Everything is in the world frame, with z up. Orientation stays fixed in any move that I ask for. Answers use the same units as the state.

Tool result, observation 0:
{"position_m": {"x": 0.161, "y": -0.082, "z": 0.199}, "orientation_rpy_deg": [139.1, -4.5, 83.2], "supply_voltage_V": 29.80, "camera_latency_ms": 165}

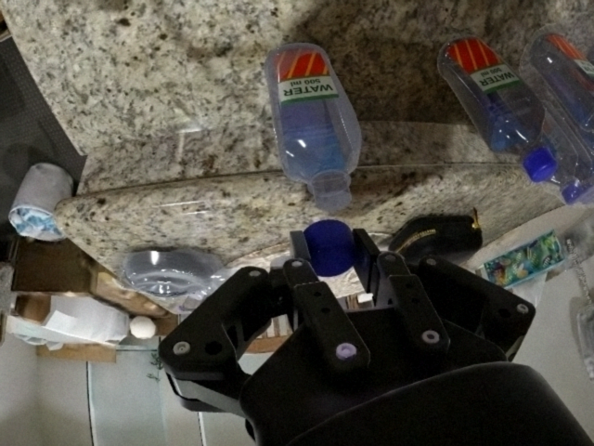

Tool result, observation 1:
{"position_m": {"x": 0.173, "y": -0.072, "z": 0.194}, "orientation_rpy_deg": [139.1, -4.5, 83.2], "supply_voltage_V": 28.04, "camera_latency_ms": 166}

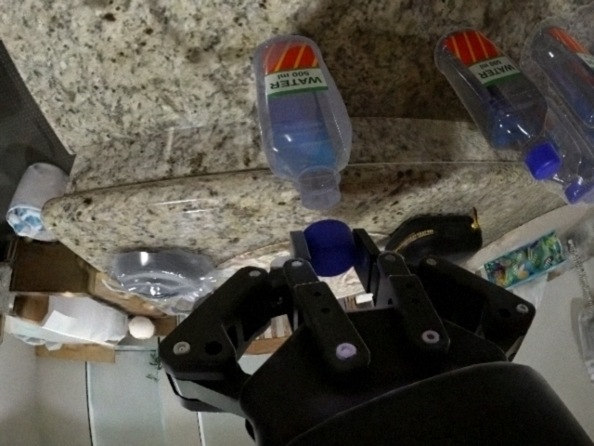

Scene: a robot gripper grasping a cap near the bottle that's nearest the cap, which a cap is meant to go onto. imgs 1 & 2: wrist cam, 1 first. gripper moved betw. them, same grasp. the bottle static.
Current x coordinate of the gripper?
0.173 m
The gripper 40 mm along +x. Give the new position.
{"x": 0.213, "y": -0.072, "z": 0.194}
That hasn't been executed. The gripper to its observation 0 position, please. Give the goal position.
{"x": 0.161, "y": -0.082, "z": 0.199}
